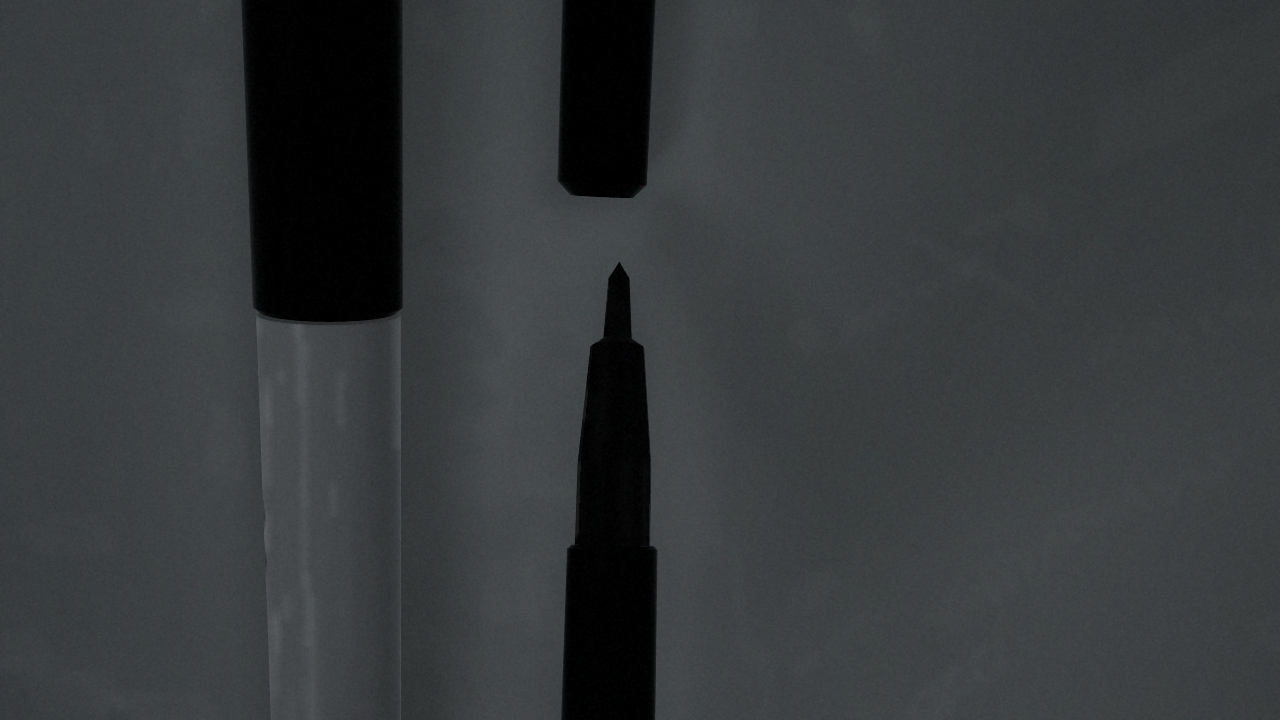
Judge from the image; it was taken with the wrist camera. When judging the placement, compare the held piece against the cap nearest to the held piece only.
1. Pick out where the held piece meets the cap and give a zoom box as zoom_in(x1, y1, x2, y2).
zoom_in(380, 140, 760, 520)
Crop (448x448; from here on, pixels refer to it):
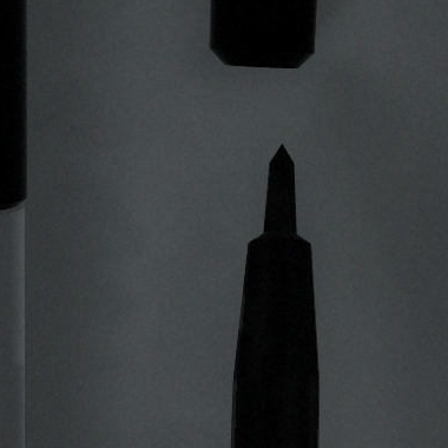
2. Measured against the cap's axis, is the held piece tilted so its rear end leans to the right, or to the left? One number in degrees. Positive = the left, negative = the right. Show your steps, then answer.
Leading end at [282, 143]
20 mm back along its center line: [277, 350]
If it were straight, that would be at [273, 342]
The difference has a component of 2.6 px to the right
At about 10.37 px/mm, that's 2.6 / 10.37 = 0.3 mm
Its rear end leans asin(0.3 / 20) = 1° that way, so its leading end points to the left
=> -1
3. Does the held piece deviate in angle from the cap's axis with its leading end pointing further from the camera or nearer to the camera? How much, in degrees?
further, 24 deg
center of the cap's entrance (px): [261, 66]
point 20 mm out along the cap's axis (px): [253, 268]
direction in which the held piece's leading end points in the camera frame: [0.02, -0.98, 0.21]
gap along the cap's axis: 7.2 mm
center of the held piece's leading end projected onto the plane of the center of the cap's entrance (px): [285, 68]
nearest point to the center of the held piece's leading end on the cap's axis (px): [258, 140]
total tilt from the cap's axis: 24 deg
